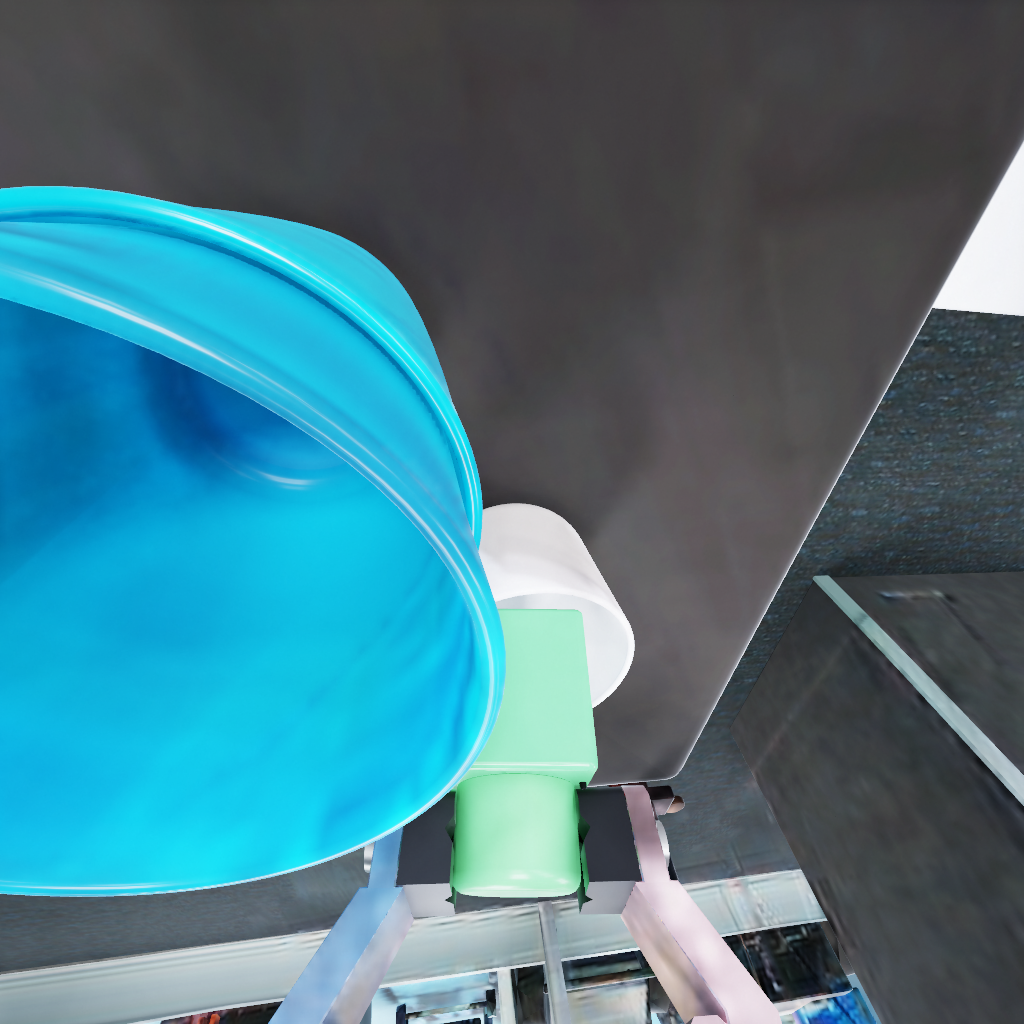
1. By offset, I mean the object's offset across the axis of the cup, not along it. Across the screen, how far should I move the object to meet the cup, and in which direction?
2.5 mm to the right
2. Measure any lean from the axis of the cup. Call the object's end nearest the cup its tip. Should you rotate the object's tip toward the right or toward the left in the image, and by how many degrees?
Toward the left, 9°
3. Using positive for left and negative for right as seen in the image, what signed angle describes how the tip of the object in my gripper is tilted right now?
-9°
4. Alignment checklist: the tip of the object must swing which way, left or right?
left
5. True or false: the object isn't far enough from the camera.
True
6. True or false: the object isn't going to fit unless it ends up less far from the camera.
False
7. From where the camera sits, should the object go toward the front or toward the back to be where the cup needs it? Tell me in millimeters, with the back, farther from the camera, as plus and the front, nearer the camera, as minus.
+20.5 mm
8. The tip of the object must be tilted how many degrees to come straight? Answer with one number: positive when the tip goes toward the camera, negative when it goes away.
-13°
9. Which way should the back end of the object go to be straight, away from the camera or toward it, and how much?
Toward the camera, 13 degrees.
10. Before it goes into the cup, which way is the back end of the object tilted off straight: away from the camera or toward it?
The back end is tilted 13° away from the camera.
